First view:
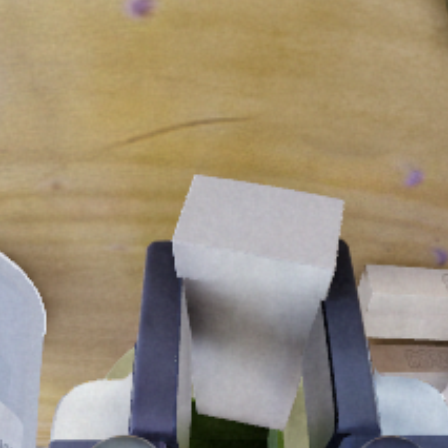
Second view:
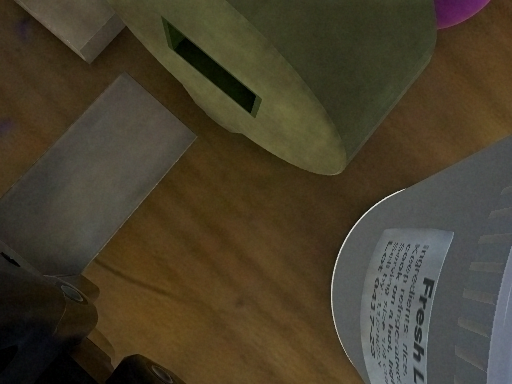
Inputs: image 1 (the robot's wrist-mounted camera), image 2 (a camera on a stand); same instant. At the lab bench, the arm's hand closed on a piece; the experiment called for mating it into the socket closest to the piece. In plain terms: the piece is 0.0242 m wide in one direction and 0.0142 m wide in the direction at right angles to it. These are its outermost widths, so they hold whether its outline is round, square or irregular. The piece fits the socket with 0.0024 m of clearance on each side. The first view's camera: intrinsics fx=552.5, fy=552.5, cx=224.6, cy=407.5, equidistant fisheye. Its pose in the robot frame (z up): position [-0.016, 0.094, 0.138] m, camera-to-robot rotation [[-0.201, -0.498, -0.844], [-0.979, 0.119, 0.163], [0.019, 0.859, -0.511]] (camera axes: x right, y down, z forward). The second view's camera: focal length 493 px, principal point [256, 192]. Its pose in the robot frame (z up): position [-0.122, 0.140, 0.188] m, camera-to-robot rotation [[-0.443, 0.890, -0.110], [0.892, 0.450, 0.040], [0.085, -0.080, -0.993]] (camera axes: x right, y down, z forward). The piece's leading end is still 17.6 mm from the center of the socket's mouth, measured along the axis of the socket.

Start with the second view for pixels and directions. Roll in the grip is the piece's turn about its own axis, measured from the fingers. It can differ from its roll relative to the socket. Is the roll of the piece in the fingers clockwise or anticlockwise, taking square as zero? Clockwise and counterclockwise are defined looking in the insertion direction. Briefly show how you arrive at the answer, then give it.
Across its leading end, its midline runs from [120, 77] to [191, 140]
Square in the fingers, that would run from [120, 81] to [193, 138]
So it's rolled about 13° clockwise
Final answer: Clockwise
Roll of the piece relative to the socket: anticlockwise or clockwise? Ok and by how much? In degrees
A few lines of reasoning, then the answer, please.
Across its leading end, its midline runs from [120, 77] to [191, 140]
Matched to the socket, that would run from [120, 81] to [193, 138]
So it's rolled about 13° clockwise
Final answer: Clockwise, 13°
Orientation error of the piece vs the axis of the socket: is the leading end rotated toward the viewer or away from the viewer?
Away
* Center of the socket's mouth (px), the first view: [229, 428]
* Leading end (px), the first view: [245, 398]
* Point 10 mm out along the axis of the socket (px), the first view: [230, 411]
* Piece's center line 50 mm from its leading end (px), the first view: [253, 304]
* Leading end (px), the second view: [156, 110]
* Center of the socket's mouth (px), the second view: [211, 71]
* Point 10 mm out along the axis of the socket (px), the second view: [187, 98]
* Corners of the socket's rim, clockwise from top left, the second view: [166, 21], [256, 95], [250, 113], [173, 49]
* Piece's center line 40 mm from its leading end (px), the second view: [49, 228]
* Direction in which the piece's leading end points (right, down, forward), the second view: [0.58, -0.76, 0.30]
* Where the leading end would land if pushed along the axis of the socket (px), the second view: [199, 60]
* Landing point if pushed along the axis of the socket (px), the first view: [242, 429]
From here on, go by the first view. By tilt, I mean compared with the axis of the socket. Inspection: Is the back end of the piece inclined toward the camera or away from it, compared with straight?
The back end is inclined 11° toward the camera.
